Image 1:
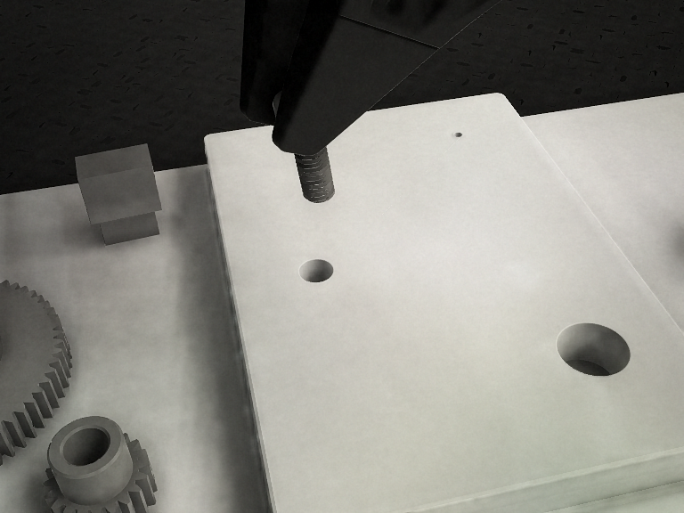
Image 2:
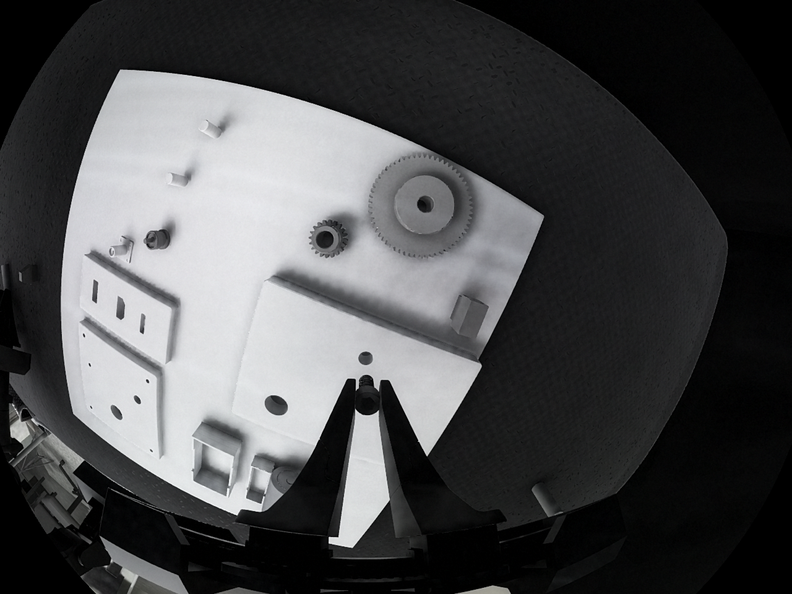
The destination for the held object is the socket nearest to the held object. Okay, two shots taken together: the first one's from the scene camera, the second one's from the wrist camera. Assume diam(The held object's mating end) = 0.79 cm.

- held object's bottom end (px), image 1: [319, 193]
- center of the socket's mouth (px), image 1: [316, 270]
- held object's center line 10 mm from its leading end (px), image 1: [312, 161]
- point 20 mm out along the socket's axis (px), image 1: [312, 211]
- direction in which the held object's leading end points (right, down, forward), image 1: [0.14, 0.70, 0.70]
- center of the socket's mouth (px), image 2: [365, 358]
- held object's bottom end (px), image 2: [366, 381]
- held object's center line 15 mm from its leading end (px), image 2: [366, 392]
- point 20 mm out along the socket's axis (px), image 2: [366, 373]
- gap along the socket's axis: 24.6 mm
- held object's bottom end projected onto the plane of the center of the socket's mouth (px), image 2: [365, 361]
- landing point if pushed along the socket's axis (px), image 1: [323, 266]

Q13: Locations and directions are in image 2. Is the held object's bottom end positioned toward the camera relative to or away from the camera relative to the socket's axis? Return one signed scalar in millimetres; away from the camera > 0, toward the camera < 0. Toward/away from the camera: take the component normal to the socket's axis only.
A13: 2.3

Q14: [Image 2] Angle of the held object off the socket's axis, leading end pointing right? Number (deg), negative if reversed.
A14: -0.8

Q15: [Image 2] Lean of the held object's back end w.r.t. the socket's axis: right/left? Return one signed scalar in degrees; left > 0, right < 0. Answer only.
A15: -0.8

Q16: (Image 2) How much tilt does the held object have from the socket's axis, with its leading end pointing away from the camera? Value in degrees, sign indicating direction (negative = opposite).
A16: 7.2

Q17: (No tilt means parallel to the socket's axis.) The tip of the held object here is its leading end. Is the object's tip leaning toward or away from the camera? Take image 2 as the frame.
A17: It's leaning away from the camera.
